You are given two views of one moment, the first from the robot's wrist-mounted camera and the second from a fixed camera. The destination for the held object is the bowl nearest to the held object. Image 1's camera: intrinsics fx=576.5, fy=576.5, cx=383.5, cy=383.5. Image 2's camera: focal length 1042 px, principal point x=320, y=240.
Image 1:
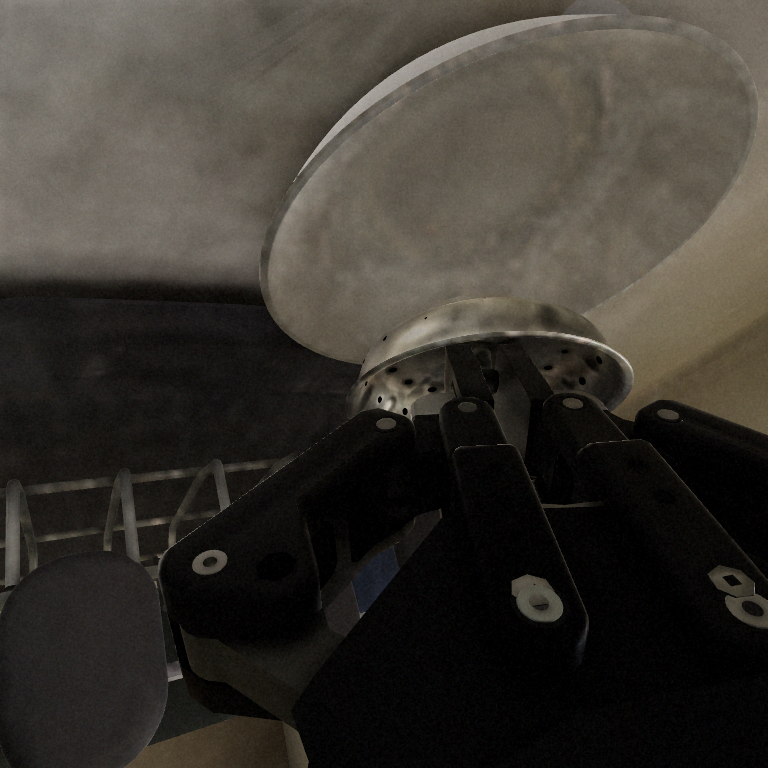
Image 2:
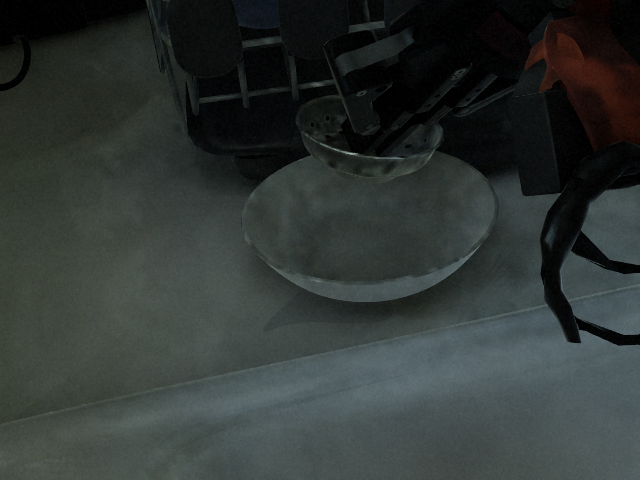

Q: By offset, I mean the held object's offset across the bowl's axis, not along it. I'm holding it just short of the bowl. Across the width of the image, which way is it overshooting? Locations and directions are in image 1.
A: To the left.
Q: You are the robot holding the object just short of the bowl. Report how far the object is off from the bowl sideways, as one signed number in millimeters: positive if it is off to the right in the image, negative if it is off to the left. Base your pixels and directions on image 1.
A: -15 mm
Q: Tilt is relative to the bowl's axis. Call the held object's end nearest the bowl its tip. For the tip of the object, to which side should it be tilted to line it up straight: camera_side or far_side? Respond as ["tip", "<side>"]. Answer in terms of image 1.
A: ["tip", "camera_side"]
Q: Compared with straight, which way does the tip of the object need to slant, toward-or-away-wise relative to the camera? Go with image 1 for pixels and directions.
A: Toward the camera
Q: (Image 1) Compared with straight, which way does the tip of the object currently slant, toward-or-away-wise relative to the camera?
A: Away from the camera
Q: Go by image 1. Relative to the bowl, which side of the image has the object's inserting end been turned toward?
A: Right
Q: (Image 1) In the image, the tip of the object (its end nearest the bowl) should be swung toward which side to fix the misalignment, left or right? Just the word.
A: left
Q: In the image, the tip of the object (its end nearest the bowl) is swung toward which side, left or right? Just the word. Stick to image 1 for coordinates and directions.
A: right
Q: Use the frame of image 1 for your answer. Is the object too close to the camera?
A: No.
